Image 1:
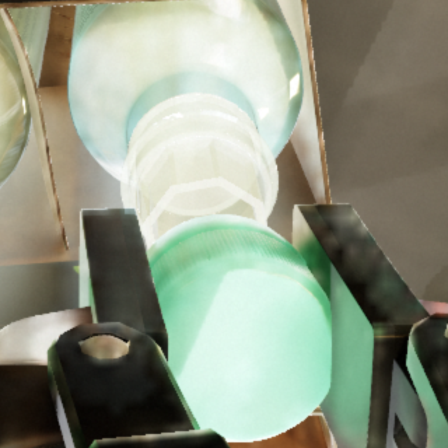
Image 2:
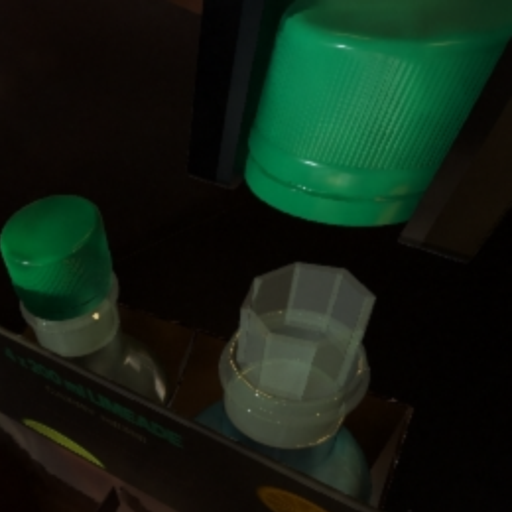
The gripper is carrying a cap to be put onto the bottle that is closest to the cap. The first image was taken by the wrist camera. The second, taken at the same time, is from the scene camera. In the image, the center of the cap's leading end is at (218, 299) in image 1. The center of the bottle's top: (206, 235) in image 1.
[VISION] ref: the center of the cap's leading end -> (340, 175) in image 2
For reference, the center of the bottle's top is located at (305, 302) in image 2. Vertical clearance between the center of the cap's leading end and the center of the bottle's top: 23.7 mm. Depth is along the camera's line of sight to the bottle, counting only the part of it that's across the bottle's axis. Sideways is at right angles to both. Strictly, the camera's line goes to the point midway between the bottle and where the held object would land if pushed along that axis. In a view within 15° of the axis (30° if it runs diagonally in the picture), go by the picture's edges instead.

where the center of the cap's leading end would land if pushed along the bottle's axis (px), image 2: (311, 295)
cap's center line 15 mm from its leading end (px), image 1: (236, 339)
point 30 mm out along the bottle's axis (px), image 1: (221, 335)
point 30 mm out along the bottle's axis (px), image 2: (344, 141)
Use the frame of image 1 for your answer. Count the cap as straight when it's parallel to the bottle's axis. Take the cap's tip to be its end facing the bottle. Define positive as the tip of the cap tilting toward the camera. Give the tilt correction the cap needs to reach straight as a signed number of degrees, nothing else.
9
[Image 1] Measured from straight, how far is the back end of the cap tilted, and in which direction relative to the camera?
9°, toward the camera
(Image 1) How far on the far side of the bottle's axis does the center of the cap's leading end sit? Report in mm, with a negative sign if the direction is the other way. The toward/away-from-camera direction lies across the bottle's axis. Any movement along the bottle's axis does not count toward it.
-2
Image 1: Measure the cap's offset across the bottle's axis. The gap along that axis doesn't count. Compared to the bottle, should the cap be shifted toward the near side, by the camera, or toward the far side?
Toward the far side, 2 mm.
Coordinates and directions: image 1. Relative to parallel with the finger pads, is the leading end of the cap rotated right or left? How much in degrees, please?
right, 1°
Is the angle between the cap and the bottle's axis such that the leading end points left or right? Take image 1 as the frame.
left
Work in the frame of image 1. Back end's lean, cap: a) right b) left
a
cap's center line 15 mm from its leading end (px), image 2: (389, 51)
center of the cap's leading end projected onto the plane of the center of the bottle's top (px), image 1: (206, 224)
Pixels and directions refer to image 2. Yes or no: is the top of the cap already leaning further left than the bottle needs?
no
